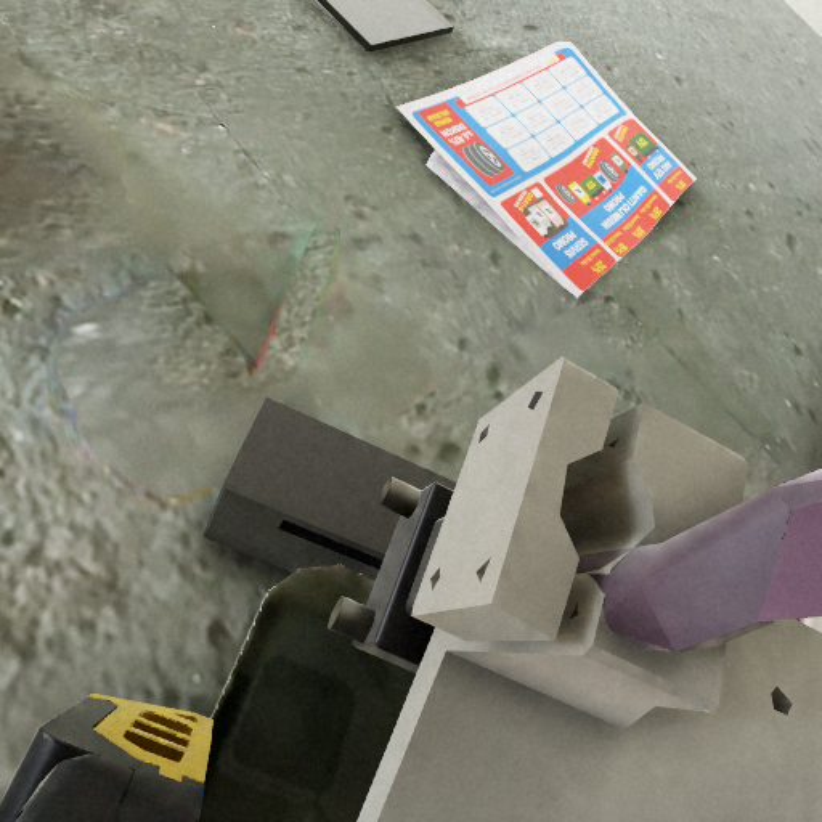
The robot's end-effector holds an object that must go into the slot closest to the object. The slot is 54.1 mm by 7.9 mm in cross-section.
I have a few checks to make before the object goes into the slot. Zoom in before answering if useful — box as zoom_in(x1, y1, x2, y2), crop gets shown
zoom_in(140, 432, 530, 822)
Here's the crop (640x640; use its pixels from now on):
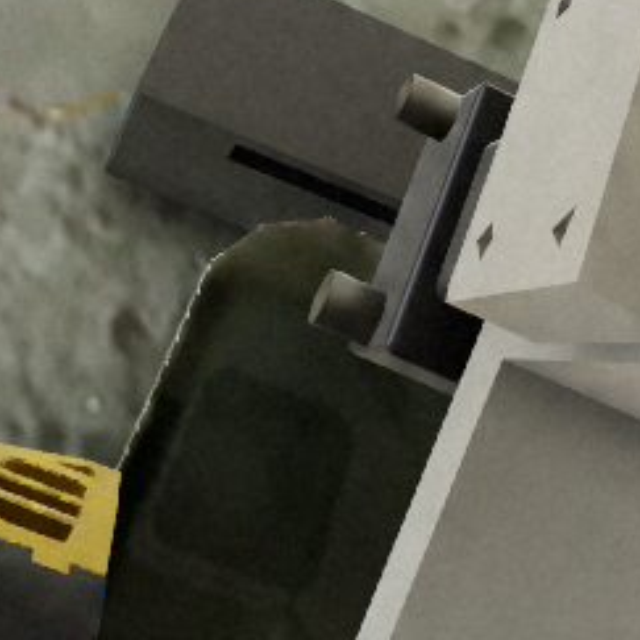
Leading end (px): [383, 245]
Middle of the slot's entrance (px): [365, 206]
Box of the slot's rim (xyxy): [226, 143, 501, 263]
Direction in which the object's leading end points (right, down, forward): [0.26, -0.78, 0.57]
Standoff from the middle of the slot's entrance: 6.2 mm
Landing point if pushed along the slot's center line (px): [392, 214]
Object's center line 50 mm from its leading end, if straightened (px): [296, 549]
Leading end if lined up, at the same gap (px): [356, 237]
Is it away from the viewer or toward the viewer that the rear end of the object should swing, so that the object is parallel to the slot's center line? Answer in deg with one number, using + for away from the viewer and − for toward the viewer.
-1
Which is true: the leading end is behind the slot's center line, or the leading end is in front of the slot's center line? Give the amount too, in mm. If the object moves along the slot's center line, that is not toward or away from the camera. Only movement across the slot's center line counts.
Behind, 0.2 mm
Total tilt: 2°
